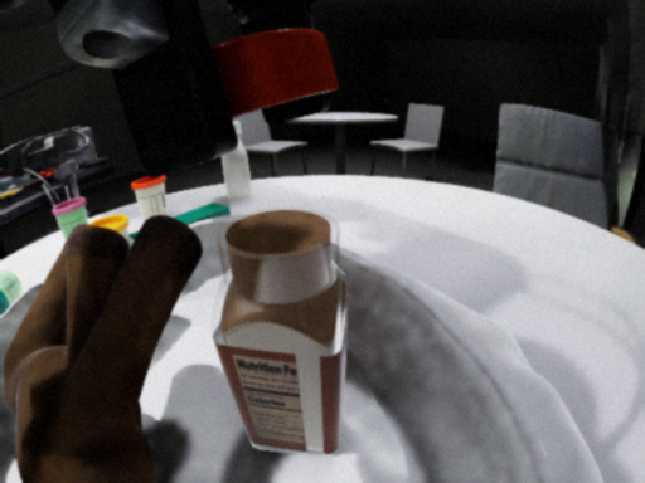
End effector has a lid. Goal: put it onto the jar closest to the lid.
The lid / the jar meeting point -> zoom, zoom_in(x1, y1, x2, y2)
zoom_in(70, 40, 400, 370)
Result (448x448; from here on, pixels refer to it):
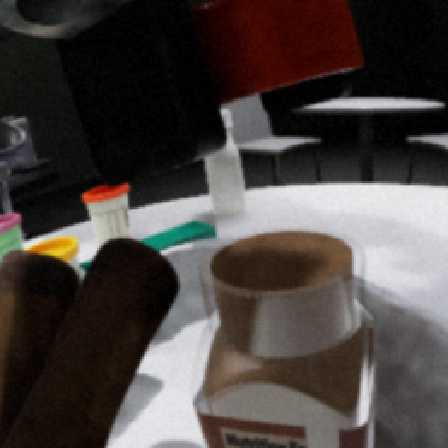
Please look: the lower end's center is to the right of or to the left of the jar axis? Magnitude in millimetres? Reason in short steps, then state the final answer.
Lower end at (250, 95), jar at (281, 255)
Gap along the axis ≈ 35.8 mm
Pushed straight on, it lands at (266, 267)
Its miss has a component of 16.5 px to the left
Scale that way ≈ 4.54 px/mm
Offset = 16.5 / 4.54 = 3.6 mm
Final answer: left, 3.6 mm
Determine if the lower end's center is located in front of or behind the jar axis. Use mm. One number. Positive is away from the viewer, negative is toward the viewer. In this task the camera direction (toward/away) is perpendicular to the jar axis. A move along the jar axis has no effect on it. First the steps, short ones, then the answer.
Lower end at (250, 95), jar at (281, 255)
Gap along the axis ≈ 35.8 mm
Pushed straight on, it lands at (266, 267)
Its miss has a component of 10.9 px toward the viewer
Scale that way ≈ 1.85 px/mm
Offset = 10.9 / 1.85 = 5.9 mm
Final answer: -5.9
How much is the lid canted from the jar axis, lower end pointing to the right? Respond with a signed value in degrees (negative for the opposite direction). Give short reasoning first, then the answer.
Lower end at (250, 95)
10 mm back along its center line: (236, 46)
If it were straight, that would be at (247, 44)
The difference has a component of 11.2 px to the left
At about 5.37 px/mm, that's 11.2 / 5.37 = 2.1 mm
Its back end leans asin(2.1 / 10) = 12° that way, so its lower end points to the right
Final answer: 12
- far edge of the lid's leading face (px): (253, 95)
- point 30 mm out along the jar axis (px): (271, 121)
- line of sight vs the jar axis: 67°
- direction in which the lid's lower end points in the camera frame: [0.24, 0.87, 0.43]
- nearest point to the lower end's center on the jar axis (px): (269, 93)
